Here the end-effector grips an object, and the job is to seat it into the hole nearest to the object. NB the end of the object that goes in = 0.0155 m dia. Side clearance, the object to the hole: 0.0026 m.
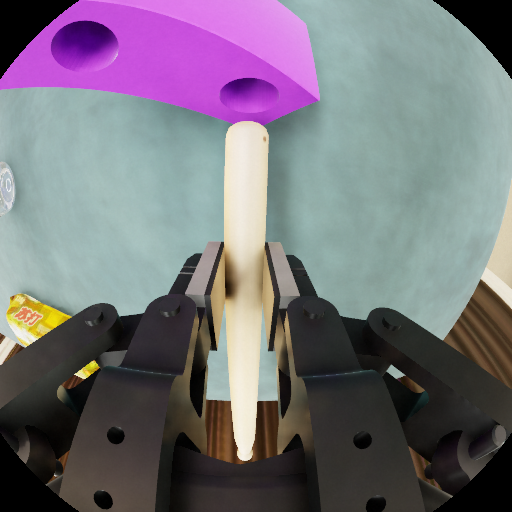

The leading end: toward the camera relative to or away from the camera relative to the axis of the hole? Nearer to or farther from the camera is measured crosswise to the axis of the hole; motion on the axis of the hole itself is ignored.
Away

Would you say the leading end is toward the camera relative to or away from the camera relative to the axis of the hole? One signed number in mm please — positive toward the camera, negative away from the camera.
-9

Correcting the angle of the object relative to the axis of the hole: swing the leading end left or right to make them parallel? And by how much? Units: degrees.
Left, 0.1 degrees

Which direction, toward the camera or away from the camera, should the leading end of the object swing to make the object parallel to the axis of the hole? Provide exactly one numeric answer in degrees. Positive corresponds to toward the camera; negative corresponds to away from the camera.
-12.2

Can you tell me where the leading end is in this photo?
(247, 123)

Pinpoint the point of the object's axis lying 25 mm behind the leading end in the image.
(245, 188)

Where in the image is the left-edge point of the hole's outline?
(219, 97)

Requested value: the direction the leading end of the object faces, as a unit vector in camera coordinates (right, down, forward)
[0.03, -0.96, -0.27]

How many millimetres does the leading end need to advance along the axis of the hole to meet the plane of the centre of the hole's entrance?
6 mm

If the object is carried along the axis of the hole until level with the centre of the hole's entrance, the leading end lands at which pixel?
(248, 110)

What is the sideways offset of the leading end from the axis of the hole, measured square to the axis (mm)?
9 mm

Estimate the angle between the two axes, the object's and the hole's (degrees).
12.2 degrees
